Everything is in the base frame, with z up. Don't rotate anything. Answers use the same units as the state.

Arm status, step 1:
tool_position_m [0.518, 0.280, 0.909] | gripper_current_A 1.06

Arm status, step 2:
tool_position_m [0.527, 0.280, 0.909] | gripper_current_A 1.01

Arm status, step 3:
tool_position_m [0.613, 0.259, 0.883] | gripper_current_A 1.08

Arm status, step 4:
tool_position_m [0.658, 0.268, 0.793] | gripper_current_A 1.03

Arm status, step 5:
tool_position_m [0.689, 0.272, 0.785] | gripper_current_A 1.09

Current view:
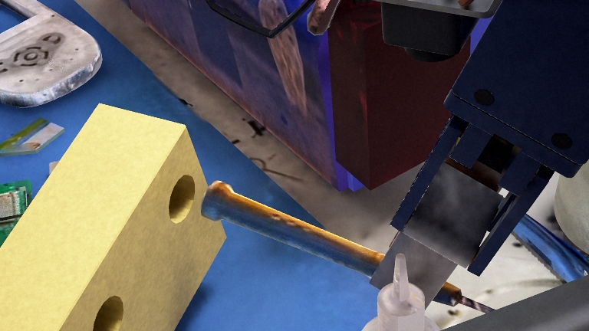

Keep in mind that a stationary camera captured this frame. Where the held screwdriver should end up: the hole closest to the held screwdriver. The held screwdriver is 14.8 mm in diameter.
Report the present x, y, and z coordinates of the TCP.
[0.689, 0.272, 0.785]
